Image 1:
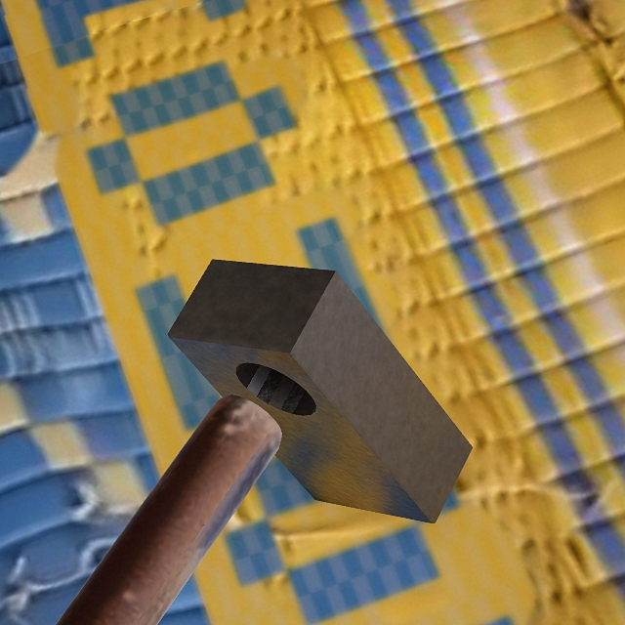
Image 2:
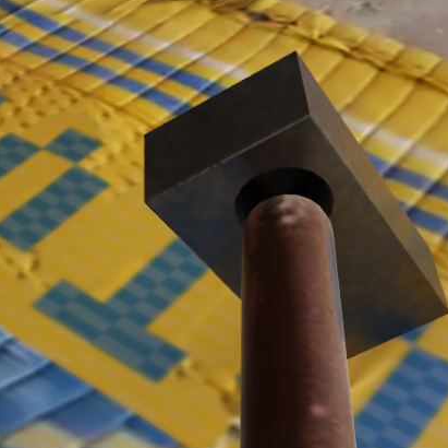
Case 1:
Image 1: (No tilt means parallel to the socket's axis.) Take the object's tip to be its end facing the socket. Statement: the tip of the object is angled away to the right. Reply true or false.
true

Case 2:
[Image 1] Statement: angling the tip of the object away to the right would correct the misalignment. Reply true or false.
false

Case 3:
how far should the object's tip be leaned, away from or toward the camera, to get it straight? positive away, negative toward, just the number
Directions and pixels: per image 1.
-2.4°

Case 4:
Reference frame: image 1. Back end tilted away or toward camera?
toward

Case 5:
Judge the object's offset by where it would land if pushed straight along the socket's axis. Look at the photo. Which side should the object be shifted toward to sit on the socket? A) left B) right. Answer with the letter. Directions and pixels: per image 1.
B

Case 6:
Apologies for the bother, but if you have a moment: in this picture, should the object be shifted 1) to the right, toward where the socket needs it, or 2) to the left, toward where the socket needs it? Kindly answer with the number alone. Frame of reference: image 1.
1

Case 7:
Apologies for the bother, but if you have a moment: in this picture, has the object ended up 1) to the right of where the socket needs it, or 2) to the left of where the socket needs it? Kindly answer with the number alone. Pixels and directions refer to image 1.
2

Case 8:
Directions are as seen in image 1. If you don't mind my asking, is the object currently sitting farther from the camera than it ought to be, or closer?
closer
